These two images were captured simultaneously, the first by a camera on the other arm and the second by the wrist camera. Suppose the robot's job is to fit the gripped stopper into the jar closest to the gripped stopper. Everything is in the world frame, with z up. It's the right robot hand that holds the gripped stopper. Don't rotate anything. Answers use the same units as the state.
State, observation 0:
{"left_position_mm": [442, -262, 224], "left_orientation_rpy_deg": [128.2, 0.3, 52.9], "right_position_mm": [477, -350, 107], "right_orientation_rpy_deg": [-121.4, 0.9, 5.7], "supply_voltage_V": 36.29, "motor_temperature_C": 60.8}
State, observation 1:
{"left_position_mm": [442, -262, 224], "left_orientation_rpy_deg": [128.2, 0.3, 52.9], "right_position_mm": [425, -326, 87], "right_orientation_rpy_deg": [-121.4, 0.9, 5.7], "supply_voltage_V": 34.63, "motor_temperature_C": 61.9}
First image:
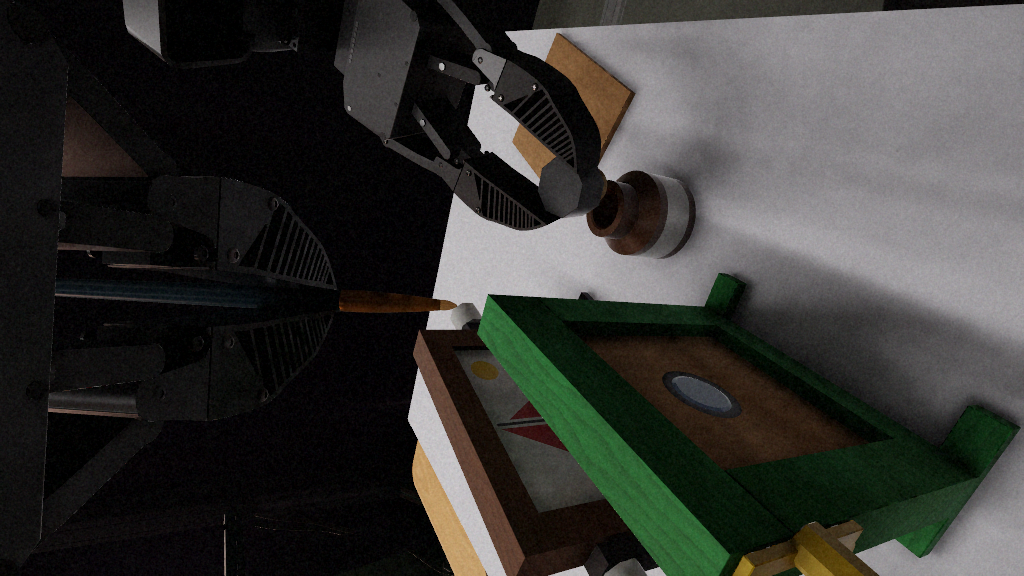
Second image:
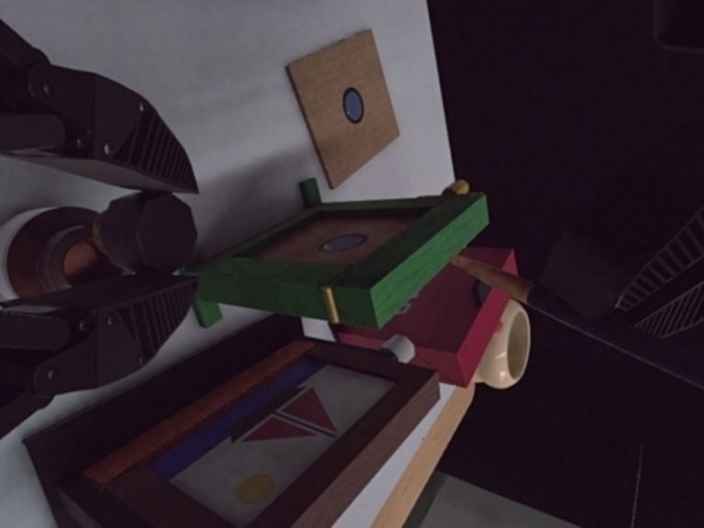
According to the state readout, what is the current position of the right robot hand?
[425, -326, 87]
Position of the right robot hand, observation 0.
[477, -350, 107]
